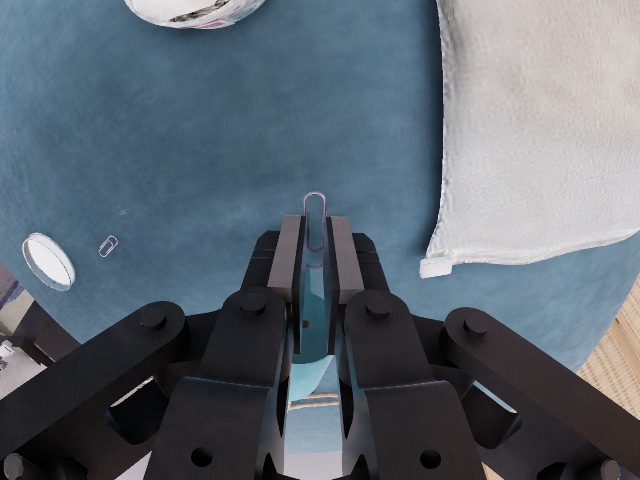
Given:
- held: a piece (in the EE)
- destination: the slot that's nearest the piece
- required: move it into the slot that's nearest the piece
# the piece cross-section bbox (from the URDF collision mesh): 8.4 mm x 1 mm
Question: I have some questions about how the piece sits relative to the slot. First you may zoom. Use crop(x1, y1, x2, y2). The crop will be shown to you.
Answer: crop(200, 160, 420, 380)
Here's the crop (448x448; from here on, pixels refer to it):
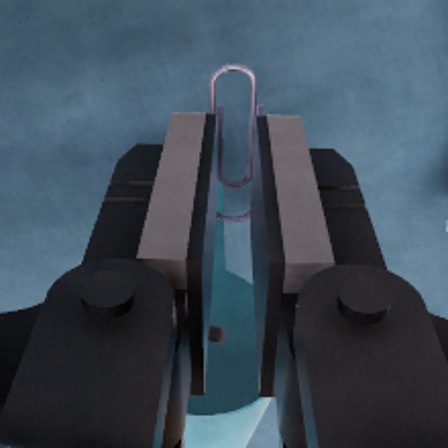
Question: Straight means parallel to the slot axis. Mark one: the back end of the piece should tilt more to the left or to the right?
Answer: right
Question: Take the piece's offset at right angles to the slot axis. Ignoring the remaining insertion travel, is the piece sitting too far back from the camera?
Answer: Yes.
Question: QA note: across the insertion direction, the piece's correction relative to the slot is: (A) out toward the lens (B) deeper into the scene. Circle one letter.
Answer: A
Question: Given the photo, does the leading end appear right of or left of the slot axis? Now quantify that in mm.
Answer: right, 1.6 mm
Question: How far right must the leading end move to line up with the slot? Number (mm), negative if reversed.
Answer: -1.6
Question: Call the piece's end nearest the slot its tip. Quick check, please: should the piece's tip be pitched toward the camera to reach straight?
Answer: No
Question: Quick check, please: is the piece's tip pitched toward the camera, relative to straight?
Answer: Yes
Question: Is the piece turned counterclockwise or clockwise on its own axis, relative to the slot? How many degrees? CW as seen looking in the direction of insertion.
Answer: counterclockwise, 4°
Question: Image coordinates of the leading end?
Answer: [233, 222]
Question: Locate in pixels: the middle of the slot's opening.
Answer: [194, 331]
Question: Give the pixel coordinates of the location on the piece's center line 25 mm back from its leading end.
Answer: [236, 86]
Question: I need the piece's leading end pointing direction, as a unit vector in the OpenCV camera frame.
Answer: [-0.03, 0.86, 0.50]
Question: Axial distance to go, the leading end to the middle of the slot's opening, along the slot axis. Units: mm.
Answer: 25.0 mm
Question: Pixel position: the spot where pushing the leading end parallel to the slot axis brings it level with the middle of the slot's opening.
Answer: [208, 311]
